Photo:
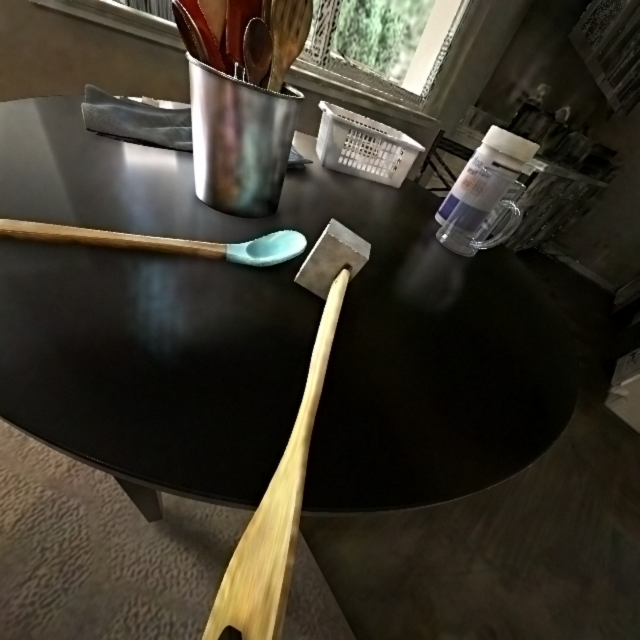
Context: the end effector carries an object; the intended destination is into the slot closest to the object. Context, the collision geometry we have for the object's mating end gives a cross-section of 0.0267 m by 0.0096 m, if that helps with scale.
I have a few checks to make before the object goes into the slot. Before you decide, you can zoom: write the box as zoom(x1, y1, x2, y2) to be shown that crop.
zoom(270, 240, 380, 350)
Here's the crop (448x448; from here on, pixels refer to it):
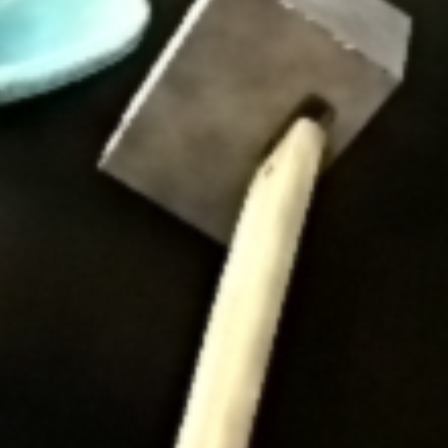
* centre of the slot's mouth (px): (296, 135)
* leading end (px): (290, 154)
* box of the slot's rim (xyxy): [253, 88, 342, 179]
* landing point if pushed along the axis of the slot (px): (291, 151)
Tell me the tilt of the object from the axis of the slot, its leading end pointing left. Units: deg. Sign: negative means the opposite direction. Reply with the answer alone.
1
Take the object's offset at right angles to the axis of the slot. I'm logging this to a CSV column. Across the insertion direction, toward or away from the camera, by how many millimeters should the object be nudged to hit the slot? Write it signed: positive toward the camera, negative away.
5.3
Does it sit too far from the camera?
Yes.
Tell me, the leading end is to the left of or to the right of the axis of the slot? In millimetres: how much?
left, 0.3 mm
